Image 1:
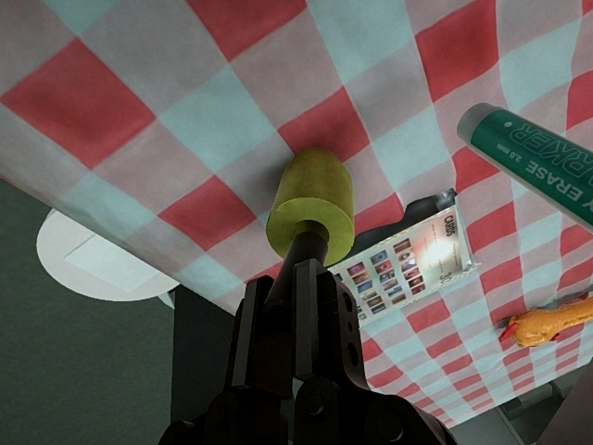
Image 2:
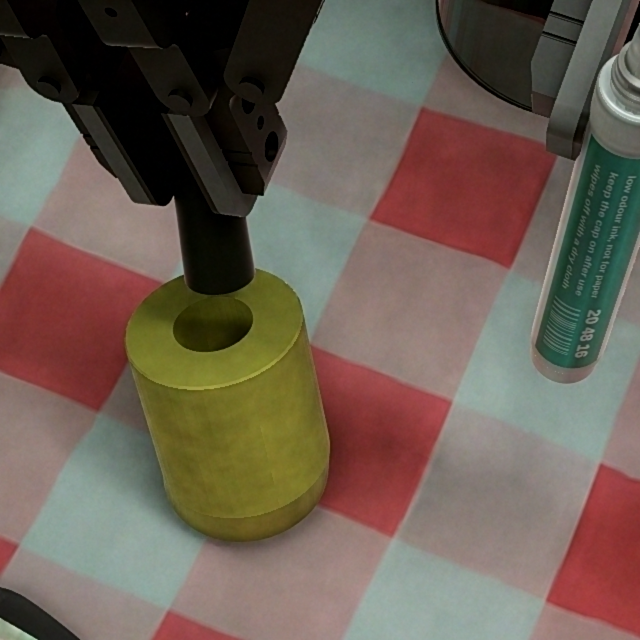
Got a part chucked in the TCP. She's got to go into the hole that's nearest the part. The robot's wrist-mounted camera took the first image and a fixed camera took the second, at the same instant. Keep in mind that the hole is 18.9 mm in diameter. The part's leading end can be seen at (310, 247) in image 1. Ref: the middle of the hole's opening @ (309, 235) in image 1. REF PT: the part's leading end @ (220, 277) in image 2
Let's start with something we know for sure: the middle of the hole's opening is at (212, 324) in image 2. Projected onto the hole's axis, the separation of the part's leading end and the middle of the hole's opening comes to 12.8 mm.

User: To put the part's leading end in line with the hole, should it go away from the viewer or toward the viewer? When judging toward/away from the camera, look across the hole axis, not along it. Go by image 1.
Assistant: away
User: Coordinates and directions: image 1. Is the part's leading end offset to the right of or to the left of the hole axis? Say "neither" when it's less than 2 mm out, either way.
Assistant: neither
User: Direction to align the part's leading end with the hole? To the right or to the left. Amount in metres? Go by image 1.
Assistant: 0.0010 m left
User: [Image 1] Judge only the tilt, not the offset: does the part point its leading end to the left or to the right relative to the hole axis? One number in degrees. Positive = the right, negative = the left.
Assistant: 8
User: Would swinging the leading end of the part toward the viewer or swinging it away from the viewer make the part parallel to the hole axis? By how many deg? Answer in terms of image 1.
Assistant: 7 degrees toward
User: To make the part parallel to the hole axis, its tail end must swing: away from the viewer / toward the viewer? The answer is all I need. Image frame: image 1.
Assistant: away
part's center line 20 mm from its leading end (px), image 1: (299, 274)
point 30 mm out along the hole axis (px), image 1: (302, 282)
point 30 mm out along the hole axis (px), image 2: (187, 224)
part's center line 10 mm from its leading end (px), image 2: (214, 239)
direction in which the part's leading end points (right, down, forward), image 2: [0.10, 0.85, 0.52]
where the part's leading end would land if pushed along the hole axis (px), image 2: (230, 318)
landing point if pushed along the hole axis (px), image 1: (312, 229)
